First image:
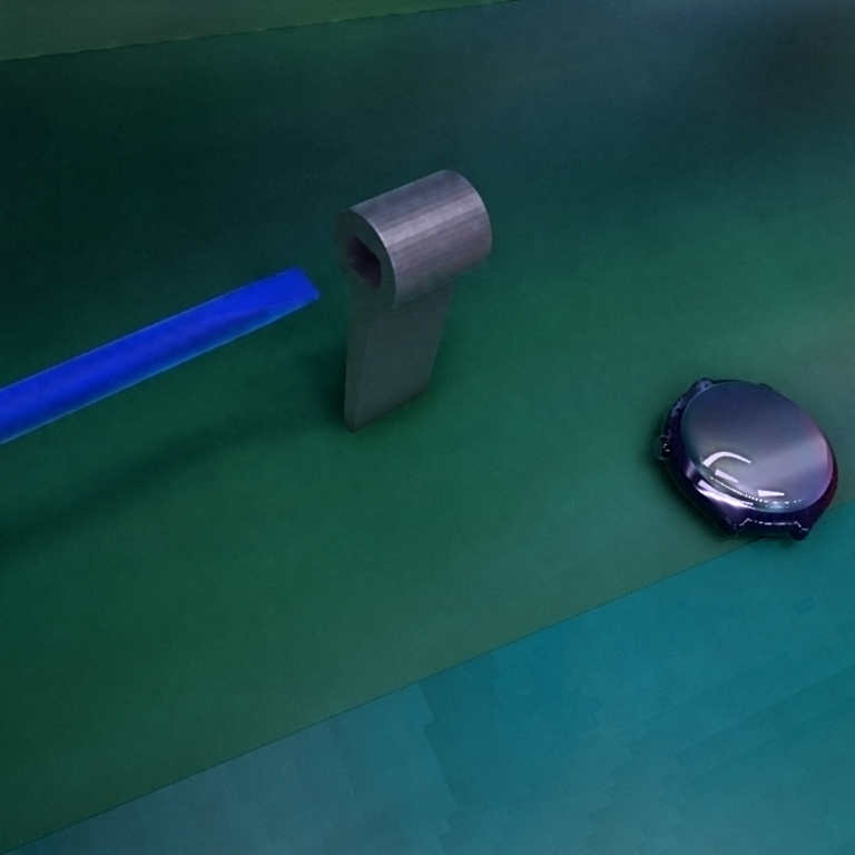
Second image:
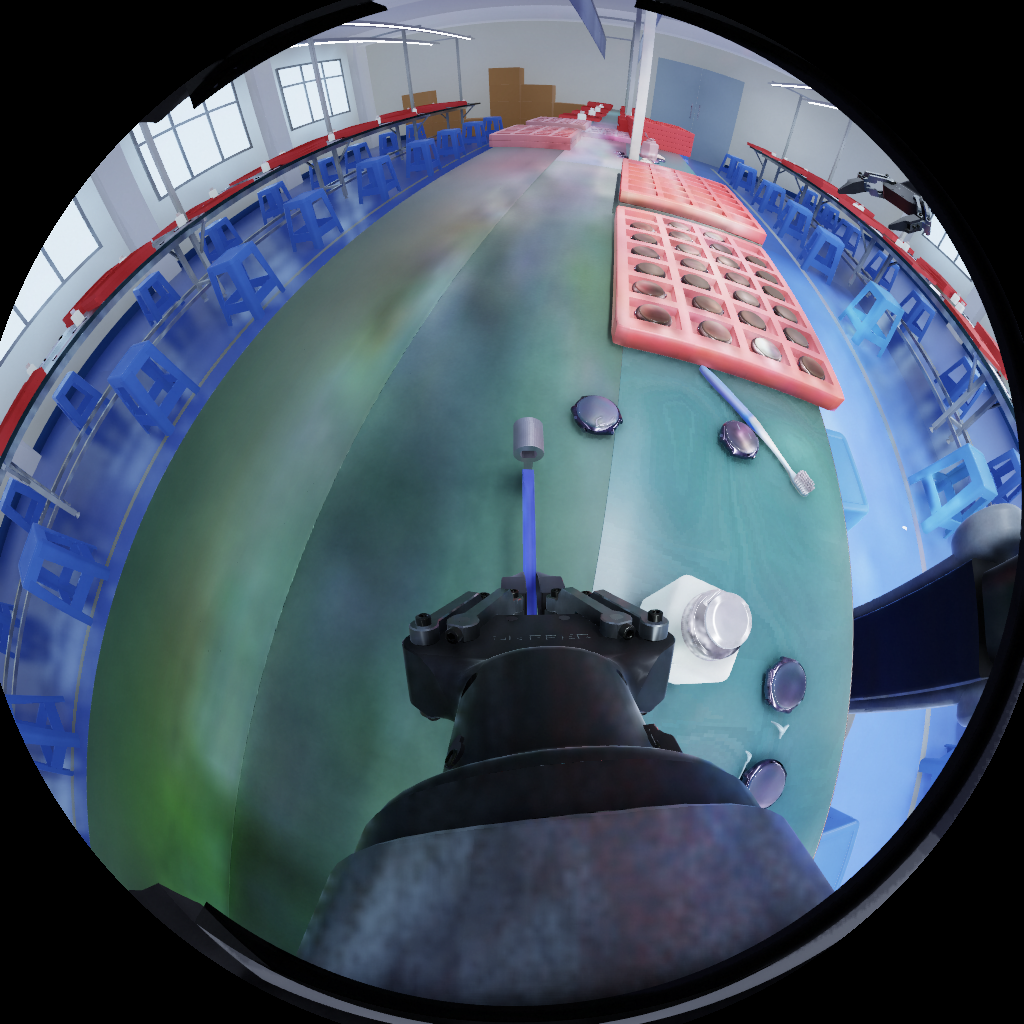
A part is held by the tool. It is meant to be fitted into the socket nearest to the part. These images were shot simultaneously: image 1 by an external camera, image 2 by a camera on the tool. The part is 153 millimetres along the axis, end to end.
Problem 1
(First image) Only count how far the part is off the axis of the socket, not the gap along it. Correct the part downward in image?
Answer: Yes

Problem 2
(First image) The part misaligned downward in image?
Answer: No

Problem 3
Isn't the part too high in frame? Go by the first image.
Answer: Yes

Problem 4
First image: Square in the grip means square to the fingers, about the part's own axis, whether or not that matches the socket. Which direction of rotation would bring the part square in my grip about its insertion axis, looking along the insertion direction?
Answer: Counterclockwise
